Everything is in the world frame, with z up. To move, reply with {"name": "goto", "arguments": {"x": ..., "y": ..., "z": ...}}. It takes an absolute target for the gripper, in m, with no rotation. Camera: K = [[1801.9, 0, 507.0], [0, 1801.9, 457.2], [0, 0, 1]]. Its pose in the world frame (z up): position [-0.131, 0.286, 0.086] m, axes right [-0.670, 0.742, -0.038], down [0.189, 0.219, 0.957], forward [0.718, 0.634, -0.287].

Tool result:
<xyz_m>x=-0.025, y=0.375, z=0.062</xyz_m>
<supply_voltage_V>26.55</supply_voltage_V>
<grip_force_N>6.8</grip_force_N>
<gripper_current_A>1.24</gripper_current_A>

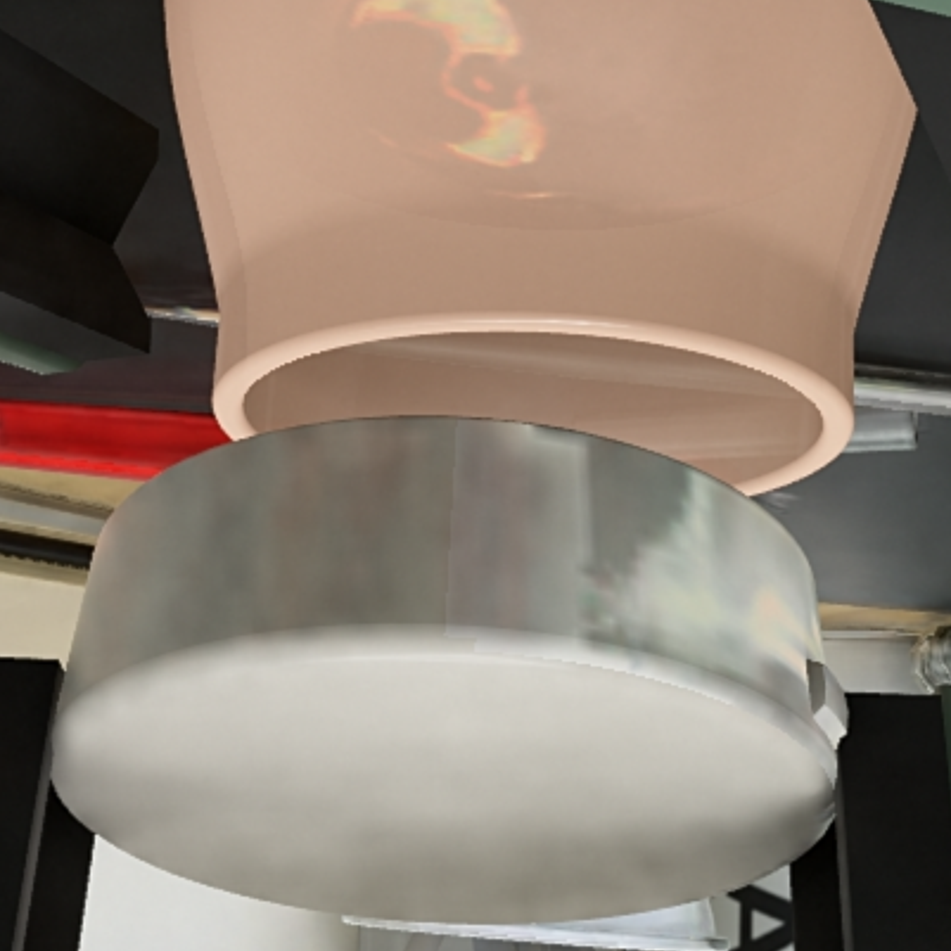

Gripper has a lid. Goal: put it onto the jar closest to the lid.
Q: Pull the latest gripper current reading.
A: 1.24 A
